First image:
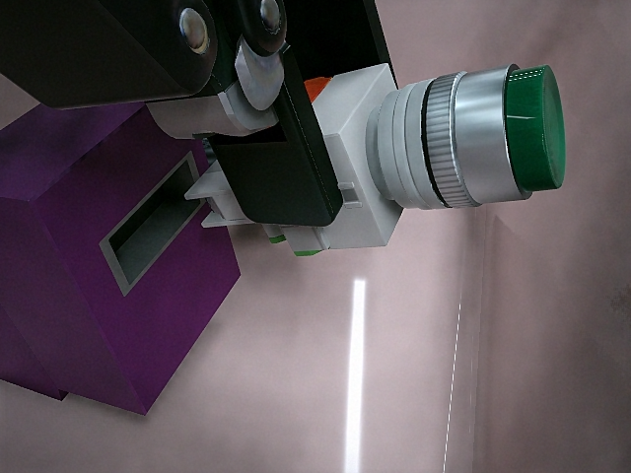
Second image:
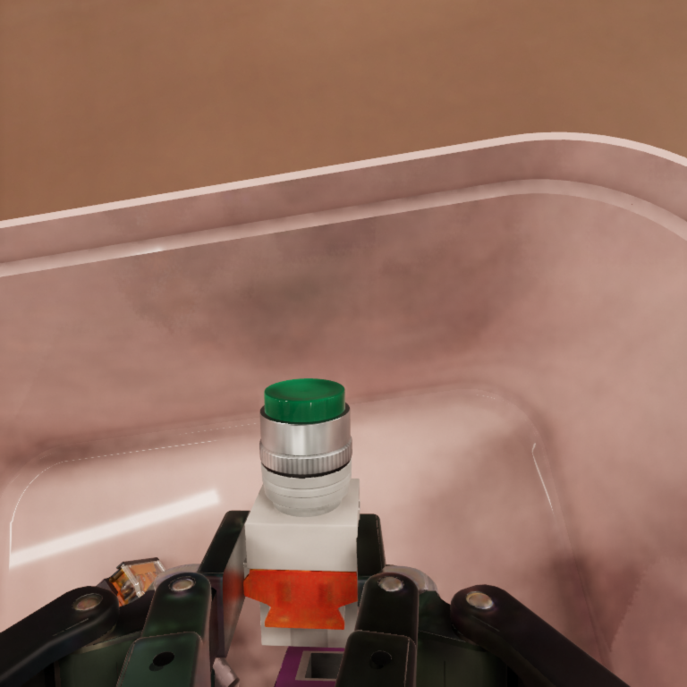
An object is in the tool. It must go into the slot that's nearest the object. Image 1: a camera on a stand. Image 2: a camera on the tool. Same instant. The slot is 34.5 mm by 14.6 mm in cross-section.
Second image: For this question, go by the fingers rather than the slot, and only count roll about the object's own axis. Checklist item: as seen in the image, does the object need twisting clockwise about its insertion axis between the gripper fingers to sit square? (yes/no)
No
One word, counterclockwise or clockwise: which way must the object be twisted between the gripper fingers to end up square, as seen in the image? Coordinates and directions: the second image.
counterclockwise
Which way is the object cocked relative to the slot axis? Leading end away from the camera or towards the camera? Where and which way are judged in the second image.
Away
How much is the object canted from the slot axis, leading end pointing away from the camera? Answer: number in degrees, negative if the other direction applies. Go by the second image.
+16
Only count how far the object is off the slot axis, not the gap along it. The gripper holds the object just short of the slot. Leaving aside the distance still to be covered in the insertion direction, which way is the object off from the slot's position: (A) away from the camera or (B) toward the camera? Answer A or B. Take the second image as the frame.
B
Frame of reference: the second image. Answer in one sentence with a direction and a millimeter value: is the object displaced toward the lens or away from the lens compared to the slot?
It is displaced 2.4 mm toward the lens.
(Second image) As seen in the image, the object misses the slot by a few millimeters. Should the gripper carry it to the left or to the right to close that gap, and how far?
To the right, 15.8 mm
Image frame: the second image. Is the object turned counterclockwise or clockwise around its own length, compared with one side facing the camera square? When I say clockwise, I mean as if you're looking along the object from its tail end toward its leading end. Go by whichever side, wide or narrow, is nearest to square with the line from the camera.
Clockwise
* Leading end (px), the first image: (223, 177)
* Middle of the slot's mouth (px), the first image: (159, 219)
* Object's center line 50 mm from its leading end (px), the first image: (397, 151)
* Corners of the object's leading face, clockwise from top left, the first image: (241, 131), (257, 162), (203, 228), (182, 195)
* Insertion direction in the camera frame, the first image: [-0.92, -0.14, 0.36]
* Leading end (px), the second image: (311, 634)
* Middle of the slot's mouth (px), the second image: (360, 666)
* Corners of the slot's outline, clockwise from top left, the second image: (311, 652), (412, 655), (415, 680), (304, 678)
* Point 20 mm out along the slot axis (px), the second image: (359, 602)
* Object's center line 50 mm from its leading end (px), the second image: (307, 491)
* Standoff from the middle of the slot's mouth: 11.4 mm
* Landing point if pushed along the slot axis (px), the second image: (311, 671)
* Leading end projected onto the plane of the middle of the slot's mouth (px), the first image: (186, 173)
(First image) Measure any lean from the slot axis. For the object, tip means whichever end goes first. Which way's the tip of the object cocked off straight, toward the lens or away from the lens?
Away
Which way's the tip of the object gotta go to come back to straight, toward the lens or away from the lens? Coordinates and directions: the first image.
Toward
